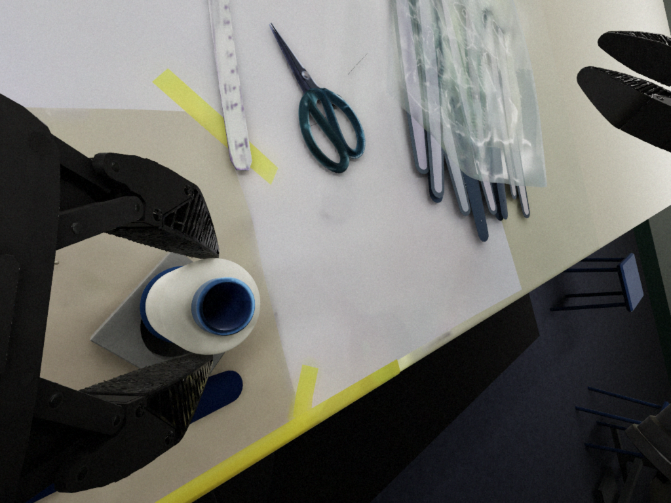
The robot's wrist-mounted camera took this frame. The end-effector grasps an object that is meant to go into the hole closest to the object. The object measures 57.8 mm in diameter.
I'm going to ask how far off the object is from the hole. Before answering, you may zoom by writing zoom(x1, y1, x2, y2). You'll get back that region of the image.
zoom(50, 190, 270, 410)
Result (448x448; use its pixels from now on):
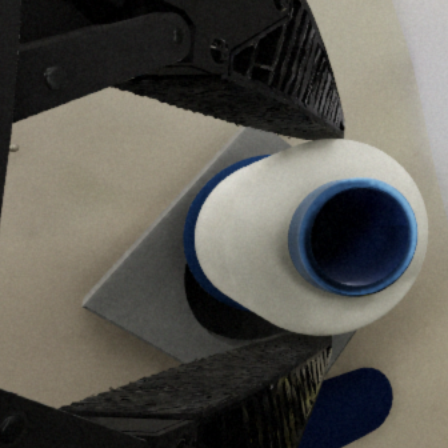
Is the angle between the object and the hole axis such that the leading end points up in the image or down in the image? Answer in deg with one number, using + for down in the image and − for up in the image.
0.3
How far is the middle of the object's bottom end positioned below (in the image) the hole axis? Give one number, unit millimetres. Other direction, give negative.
-14
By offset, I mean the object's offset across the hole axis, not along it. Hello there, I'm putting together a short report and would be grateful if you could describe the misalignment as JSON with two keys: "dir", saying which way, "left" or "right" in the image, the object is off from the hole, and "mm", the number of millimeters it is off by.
{"dir": "left", "mm": 3}
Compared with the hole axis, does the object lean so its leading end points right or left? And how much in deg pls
1.0° right
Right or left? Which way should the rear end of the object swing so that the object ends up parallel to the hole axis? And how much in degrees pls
1.0° right
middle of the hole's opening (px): (273, 270)
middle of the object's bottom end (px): (272, 232)
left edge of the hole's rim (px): (184, 273)
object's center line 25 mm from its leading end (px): (285, 232)
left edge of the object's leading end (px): (183, 232)
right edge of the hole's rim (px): (350, 267)
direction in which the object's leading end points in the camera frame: [-0.56, 0.12, 0.82]
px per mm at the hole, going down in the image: 2.7
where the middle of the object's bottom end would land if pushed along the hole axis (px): (268, 232)
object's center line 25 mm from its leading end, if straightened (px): (287, 232)
